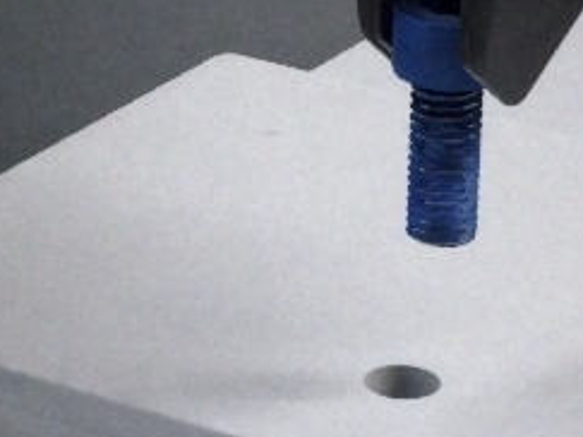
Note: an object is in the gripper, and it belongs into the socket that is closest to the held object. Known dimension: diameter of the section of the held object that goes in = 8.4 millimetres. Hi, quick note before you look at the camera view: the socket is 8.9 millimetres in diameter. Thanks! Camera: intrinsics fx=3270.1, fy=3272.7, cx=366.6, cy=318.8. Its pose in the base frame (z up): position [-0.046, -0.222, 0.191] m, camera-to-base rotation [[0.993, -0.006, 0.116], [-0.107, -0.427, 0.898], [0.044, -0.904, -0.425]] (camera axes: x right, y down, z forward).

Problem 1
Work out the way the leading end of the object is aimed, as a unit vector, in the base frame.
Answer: [0.01, 0.02, -1.00]
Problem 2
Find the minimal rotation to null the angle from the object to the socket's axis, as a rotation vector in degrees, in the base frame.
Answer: [-1, 0, 0]
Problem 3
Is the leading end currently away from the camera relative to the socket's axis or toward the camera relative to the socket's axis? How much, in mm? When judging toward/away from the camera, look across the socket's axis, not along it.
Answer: 0.3 mm toward
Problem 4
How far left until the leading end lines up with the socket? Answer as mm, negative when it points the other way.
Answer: 3.5
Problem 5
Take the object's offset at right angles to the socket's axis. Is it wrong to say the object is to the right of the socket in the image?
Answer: No
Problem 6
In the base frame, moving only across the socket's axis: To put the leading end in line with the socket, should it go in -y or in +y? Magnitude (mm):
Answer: 0.8 mm +y
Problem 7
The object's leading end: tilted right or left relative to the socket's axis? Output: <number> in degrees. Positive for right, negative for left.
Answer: 0
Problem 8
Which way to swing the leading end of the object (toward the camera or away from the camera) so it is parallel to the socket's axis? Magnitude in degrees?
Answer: 1° toward
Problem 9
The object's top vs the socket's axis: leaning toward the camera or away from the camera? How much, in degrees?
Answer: 1° toward
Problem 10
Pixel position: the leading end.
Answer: x=441, y=233
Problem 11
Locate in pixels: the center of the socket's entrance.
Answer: x=402, y=381
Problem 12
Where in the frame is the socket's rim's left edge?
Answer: x=364, y=379
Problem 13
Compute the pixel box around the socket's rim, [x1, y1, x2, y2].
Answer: [364, 364, 440, 398]
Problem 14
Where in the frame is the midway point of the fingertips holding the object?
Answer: x=441, y=70
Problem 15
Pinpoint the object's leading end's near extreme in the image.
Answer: x=440, y=249
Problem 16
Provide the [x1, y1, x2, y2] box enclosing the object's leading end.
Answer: [405, 218, 476, 249]
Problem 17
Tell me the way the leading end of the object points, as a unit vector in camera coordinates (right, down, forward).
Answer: [-0.04, 0.90, 0.44]
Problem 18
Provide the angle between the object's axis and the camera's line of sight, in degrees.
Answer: 65
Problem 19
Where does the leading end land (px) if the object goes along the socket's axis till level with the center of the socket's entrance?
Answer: x=432, y=384
